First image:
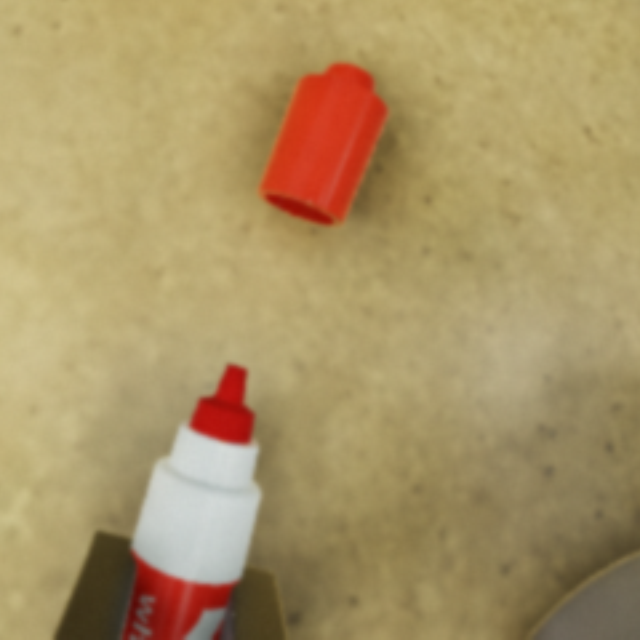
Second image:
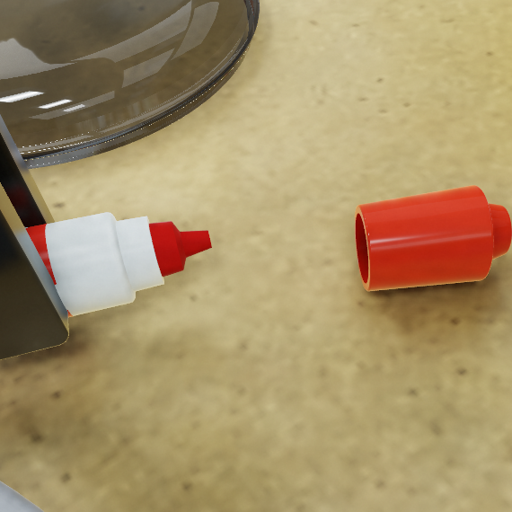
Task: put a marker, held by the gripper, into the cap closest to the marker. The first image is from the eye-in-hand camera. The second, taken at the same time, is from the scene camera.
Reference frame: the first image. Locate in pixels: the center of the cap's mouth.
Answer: (299, 209)

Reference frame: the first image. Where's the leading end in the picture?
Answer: (237, 366)

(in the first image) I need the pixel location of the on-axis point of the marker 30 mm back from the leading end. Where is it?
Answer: (181, 578)

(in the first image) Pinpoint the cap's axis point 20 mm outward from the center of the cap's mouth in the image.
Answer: (257, 317)

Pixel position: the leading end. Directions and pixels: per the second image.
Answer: (209, 238)

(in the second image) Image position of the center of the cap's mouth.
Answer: (361, 248)

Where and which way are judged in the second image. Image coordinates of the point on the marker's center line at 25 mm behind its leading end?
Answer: (72, 268)

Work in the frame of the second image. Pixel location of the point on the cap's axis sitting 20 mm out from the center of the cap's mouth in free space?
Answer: (258, 262)

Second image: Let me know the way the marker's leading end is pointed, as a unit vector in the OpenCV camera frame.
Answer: [0.97, -0.23, 0.11]

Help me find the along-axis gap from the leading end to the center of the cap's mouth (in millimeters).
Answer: 28.2 mm

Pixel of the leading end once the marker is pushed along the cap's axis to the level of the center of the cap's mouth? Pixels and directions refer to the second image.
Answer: (361, 218)

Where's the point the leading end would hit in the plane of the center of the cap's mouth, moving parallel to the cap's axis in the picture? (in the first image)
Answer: (302, 201)

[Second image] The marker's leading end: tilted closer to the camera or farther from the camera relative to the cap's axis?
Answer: Farther

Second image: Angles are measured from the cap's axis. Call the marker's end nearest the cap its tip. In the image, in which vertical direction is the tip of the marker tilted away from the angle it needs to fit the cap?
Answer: Up

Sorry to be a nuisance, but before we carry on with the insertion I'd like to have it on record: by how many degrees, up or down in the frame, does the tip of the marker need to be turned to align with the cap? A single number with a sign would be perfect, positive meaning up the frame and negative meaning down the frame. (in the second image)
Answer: -5°

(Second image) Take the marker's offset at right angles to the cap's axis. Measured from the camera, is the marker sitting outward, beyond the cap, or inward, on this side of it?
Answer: Inward

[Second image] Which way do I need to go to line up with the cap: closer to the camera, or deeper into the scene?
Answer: Deeper into the scene.
